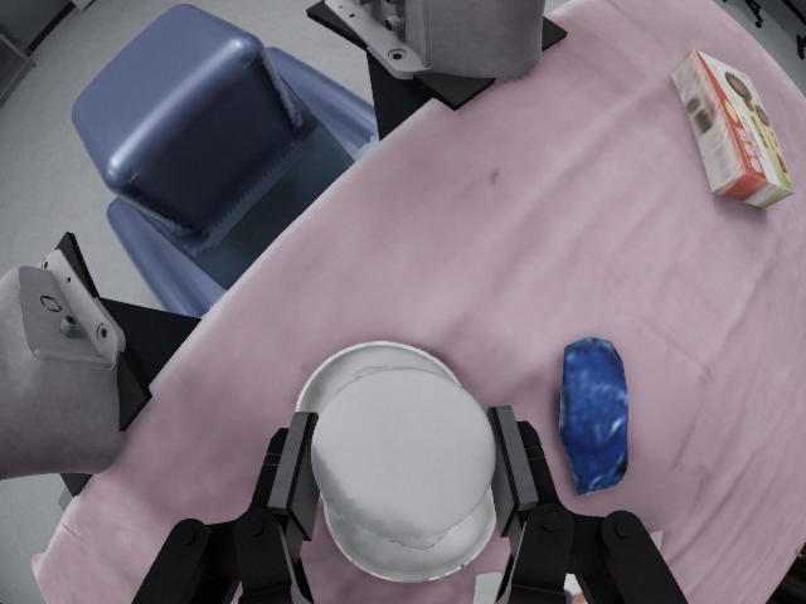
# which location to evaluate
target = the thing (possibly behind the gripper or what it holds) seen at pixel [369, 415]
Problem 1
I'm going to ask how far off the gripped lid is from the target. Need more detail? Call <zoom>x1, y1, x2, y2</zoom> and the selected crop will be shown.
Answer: <zoom>270, 330, 540, 600</zoom>
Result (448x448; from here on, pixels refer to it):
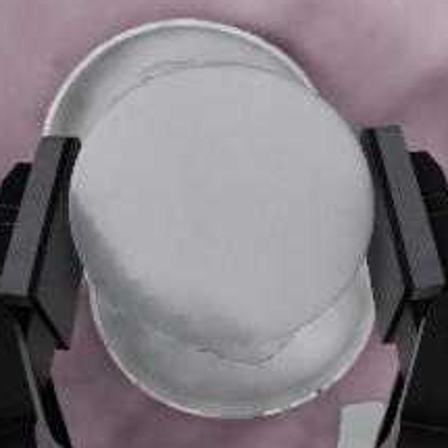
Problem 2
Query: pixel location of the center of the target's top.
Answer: [165, 141]
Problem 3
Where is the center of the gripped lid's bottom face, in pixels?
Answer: [222, 191]
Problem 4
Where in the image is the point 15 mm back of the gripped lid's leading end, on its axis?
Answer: [221, 211]
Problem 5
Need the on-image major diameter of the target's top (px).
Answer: 145 px
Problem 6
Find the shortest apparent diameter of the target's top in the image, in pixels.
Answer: 139 px
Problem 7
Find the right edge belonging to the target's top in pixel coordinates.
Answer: [239, 142]
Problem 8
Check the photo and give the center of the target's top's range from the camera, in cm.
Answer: 19.1 cm
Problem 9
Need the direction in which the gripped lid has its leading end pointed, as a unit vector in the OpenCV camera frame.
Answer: [0.02, 0.14, 0.99]
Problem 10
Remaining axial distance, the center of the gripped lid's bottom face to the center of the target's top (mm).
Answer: Unclear from nearly end-on: probably 60 to 80 mm. A side view would settle it.
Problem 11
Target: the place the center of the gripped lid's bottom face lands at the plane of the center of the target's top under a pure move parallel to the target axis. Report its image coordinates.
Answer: [226, 140]
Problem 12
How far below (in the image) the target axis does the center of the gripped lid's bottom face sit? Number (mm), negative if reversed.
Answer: -0.5
